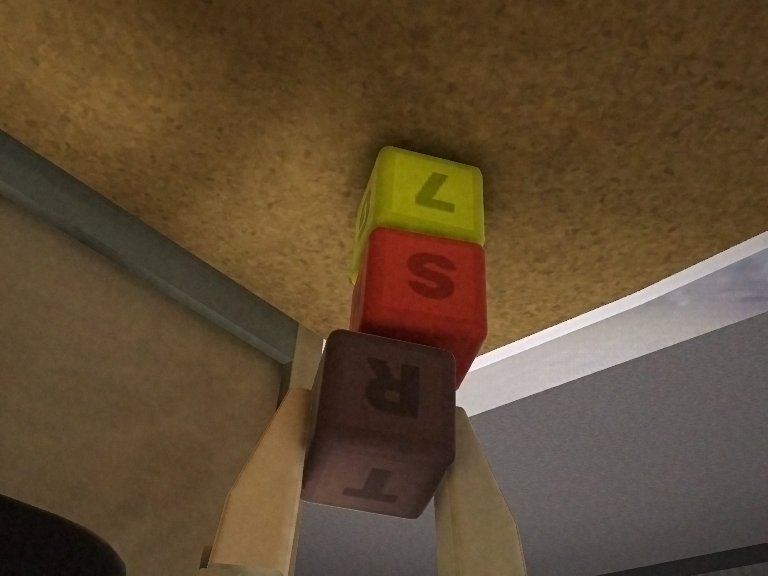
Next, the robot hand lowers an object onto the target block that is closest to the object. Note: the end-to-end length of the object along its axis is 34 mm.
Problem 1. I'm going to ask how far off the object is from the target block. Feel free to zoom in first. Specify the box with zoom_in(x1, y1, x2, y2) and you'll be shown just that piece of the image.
zoom_in(240, 240, 540, 540)
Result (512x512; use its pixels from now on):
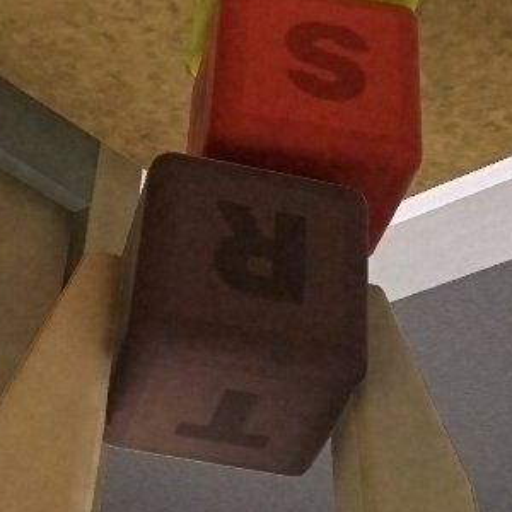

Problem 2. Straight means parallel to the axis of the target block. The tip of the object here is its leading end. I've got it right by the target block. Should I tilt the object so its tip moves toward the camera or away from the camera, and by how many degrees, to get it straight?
Tip toward the camera, 5°

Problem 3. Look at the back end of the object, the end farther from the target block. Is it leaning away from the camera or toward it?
Toward it

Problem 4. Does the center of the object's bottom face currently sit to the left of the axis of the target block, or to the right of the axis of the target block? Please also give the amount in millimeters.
Left, 9.0 mm

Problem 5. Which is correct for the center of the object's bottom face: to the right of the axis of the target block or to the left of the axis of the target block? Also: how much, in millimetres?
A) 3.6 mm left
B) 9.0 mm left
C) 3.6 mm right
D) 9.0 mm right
B

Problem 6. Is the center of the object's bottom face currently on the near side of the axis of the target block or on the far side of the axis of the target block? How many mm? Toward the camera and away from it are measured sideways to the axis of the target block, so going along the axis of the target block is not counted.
Near side, 0.4 mm

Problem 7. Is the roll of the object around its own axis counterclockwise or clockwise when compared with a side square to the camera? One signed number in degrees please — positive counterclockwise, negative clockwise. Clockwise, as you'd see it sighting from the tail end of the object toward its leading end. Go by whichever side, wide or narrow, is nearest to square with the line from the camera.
-11

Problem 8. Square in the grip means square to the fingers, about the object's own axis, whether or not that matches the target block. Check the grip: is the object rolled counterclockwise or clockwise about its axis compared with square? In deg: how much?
Clockwise, 7 deg
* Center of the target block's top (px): (295, 207)
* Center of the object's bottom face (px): (239, 224)
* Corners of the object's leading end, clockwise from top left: (158, 141), (368, 183), (310, 298), (121, 262)
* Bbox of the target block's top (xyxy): [182, 136, 420, 269]
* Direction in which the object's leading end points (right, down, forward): [0.06, -0.73, 0.68]
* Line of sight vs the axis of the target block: 57 deg
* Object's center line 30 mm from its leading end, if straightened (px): (228, 399)
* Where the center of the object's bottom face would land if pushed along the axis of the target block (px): (240, 203)
